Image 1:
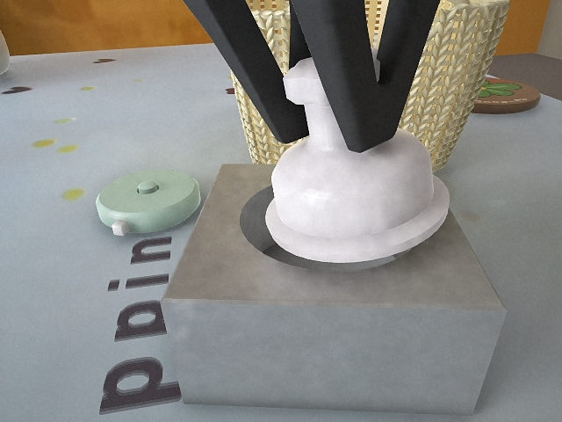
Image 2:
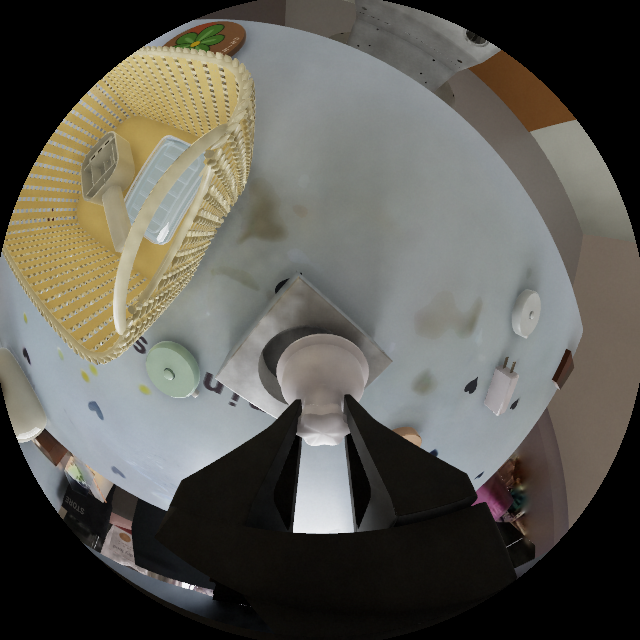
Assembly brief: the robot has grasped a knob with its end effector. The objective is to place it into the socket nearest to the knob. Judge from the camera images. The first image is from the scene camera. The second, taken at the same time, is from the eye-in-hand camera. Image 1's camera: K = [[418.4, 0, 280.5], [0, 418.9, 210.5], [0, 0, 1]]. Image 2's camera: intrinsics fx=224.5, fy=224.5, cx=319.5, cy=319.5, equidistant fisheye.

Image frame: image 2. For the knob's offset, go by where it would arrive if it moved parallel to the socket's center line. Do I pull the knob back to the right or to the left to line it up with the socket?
left

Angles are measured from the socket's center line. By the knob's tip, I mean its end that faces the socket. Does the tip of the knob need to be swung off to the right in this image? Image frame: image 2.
No.

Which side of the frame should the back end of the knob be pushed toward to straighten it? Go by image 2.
Right

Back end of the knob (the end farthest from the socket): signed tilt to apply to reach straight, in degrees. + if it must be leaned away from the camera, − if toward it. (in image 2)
-6°
